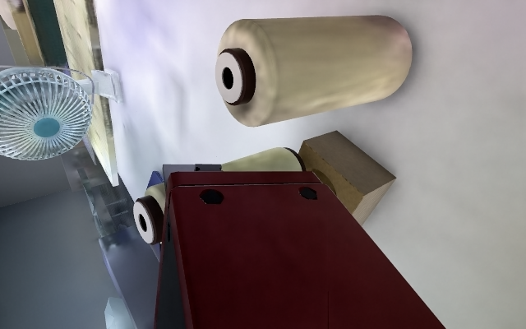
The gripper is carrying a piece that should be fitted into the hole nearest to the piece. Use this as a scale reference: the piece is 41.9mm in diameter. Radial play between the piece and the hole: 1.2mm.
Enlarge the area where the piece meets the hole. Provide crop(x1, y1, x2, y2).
crop(50, 9, 370, 329)
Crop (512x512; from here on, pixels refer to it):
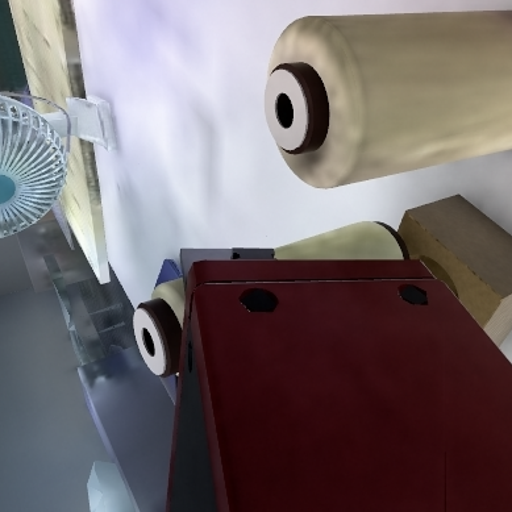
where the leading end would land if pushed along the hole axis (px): x=400, y=251
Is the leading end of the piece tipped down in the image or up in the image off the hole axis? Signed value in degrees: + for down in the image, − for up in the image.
0
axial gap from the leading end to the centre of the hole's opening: 14.8 mm
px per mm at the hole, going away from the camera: 1.3
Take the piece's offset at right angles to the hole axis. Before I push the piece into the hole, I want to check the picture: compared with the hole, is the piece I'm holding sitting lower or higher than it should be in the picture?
higher
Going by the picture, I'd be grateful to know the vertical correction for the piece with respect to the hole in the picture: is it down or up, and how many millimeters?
Down, 26.4 mm
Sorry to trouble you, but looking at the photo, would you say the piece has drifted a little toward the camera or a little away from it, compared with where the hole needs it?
away
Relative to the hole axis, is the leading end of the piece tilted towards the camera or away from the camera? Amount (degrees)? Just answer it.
7 degrees away
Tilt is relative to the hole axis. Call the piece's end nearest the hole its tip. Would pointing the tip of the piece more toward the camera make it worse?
No
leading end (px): x=380, y=258
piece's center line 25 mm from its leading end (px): x=345, y=271
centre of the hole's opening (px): x=425, y=295
